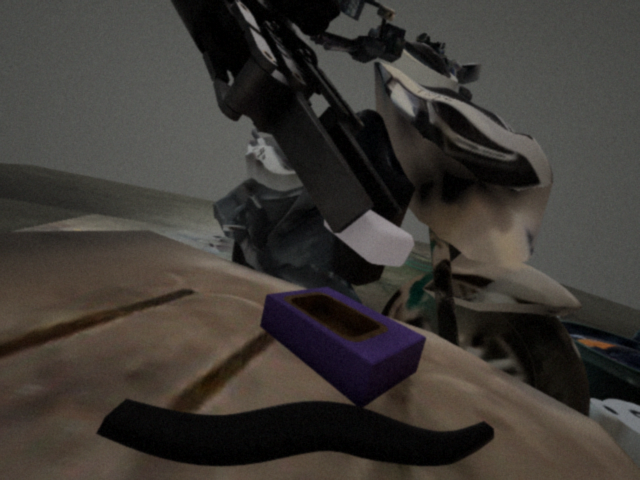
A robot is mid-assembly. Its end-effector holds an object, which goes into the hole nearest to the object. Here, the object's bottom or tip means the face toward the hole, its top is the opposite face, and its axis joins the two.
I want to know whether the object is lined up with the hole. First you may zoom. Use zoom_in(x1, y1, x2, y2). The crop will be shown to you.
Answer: zoom_in(240, 190, 420, 370)
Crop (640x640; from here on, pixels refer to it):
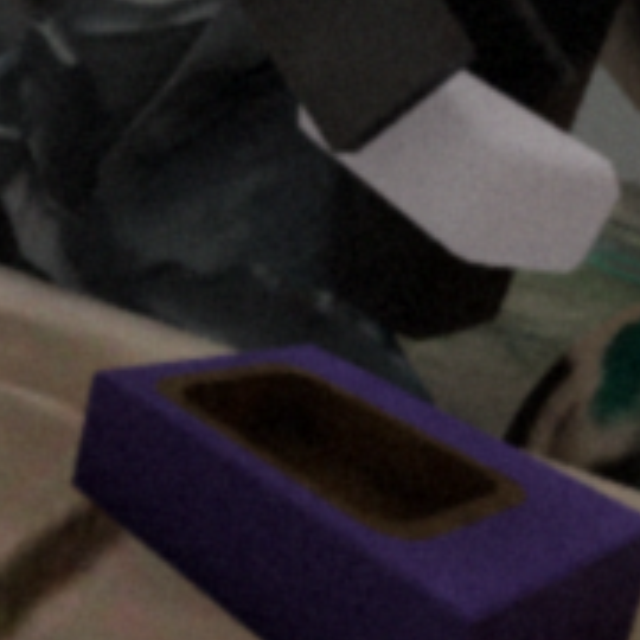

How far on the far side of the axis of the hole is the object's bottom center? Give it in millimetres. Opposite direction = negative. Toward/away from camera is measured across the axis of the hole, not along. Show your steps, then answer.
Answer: Bottom at (426, 198), hole at (334, 436)
Gap along the axis ≈ 33.8 mm
Pushed straight in, it lands at (370, 426)
Its miss has a component of 19.0 px away from the camera
Scale that way ≈ 2.67 px/mm
Offset = 19.0 / 2.67 = 7.1 mm
Answer: 7.1

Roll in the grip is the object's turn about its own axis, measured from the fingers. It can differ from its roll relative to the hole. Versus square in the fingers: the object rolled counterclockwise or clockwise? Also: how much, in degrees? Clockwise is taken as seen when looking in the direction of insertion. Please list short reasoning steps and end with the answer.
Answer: Across its bottom, its midline runs from (344, 134) to (525, 276)
Square in the fingers, that would run from (322, 131) to (544, 275)
So it's rolled about 15° clockwise
Answer: clockwise, 15°

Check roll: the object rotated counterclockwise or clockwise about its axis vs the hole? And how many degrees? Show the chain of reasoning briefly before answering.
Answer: Across its bottom, its midline runs from (344, 134) to (525, 276)
Matched to the hole, that would run from (334, 132) to (534, 276)
So it's rolled about 6° clockwise
Answer: clockwise, 6°

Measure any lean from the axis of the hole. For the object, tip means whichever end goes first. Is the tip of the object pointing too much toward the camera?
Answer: No

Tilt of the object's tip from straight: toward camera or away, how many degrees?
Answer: Away, 7°

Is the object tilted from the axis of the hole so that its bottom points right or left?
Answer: left

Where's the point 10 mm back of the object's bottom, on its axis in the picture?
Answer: (459, 134)

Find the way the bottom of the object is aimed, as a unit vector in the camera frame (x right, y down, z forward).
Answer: [-0.40, 0.87, 0.30]
